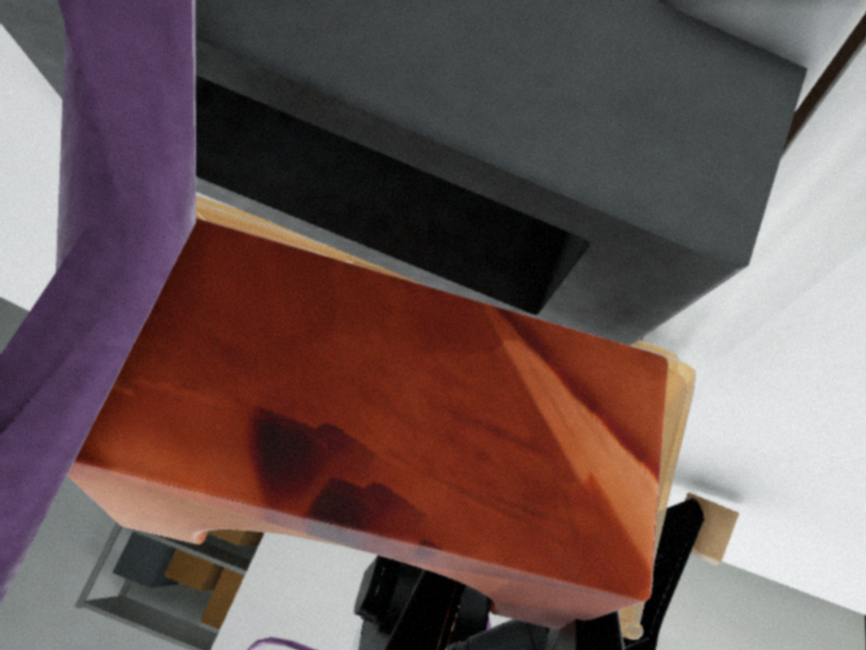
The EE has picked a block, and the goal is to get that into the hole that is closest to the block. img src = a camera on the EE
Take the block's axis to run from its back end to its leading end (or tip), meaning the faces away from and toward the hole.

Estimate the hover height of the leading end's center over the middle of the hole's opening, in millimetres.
14.2
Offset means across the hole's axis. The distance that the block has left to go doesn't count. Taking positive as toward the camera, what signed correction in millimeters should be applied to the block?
+1.4 mm
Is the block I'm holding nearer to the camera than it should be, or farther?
It's farther than it should be.
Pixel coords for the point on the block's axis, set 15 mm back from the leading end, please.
x=386, y=446
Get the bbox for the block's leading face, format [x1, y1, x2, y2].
[168, 205, 672, 440]
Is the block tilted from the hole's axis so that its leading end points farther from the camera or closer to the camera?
Farther
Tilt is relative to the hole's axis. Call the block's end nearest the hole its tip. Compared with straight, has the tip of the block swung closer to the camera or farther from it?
farther
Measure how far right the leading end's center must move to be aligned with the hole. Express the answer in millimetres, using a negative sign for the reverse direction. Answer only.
-15.7
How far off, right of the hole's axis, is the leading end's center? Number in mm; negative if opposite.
+15.7
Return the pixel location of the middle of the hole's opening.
x=348, y=197
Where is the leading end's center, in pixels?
x=415, y=344
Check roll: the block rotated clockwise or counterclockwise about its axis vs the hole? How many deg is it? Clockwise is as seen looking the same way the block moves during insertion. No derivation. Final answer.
1° clockwise
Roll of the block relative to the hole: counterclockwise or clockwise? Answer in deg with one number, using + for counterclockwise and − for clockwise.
-1
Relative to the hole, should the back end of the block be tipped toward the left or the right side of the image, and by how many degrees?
Toward the left side, 4 degrees
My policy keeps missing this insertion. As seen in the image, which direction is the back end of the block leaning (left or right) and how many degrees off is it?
Right, 4 degrees
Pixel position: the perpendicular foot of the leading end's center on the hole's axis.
x=303, y=292
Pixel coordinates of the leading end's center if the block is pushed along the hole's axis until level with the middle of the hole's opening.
x=454, y=252
